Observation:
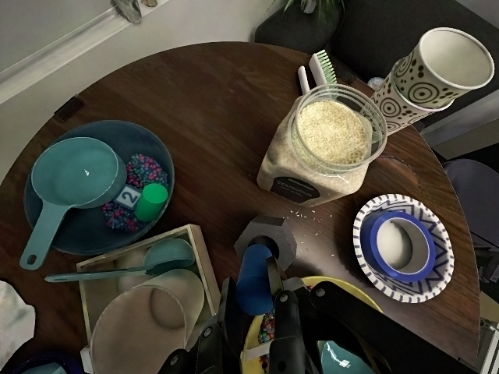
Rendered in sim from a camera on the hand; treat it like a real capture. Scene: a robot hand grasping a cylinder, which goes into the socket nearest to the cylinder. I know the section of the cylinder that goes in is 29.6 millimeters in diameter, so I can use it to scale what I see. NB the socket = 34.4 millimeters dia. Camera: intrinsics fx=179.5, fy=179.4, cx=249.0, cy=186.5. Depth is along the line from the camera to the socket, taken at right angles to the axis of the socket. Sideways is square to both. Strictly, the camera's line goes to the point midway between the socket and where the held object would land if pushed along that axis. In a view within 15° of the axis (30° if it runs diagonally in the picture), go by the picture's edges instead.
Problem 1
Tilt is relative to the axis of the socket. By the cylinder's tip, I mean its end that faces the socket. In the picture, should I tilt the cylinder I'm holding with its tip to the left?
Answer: No
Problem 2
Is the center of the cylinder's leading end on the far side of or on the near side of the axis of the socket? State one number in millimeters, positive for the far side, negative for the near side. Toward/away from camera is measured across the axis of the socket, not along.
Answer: +5.4
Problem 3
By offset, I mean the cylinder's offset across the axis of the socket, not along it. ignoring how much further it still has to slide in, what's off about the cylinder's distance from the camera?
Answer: it's too far
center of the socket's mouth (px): [262, 251]
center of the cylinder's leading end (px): [258, 257]
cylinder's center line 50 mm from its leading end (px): [255, 287]
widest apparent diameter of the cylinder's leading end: 29 px
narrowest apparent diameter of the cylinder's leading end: 27 px
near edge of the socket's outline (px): [270, 237]
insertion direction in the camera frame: [0.28, -0.02, 0.96]
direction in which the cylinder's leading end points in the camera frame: [0.08, -0.06, 0.99]
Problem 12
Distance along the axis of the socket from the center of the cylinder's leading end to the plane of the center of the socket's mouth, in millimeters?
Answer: Unclear from this far: roughly 0 to 12 mm. A closer look would settle it.
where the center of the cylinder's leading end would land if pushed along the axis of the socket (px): [259, 254]
